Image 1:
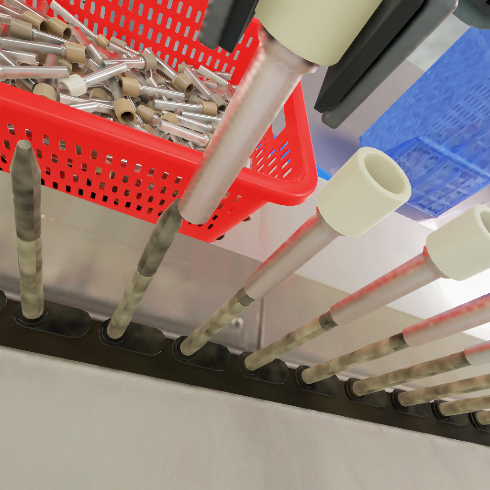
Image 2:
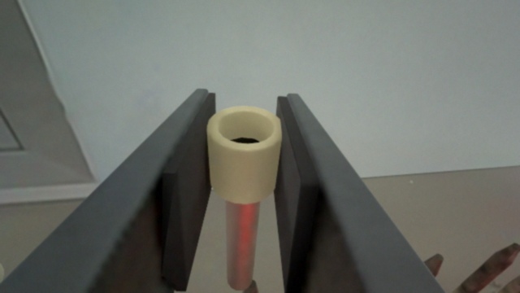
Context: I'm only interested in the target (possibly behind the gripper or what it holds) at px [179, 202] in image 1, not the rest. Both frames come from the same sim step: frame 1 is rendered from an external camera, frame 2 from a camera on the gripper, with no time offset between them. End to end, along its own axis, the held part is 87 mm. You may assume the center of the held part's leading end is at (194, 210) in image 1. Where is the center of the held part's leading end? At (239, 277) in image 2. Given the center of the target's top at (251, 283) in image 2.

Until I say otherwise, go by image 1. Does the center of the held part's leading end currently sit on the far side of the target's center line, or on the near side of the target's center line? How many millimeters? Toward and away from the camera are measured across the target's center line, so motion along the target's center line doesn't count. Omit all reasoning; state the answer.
Near side, 1.7 mm
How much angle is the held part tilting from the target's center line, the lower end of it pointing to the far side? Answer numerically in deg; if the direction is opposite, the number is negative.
-0.8
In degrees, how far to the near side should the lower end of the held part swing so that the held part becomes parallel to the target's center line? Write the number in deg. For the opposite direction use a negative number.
-0.8
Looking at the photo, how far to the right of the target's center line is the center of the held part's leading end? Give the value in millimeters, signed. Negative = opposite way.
5.8
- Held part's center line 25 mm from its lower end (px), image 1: (222, 162)
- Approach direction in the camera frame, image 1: [-0.44, 0.50, 0.75]
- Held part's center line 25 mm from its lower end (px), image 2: (241, 248)
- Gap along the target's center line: 2.0 mm
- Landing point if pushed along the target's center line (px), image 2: (239, 279)
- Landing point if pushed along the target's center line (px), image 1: (192, 213)
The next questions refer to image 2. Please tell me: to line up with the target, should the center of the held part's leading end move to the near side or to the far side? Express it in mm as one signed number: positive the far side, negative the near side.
-1.6
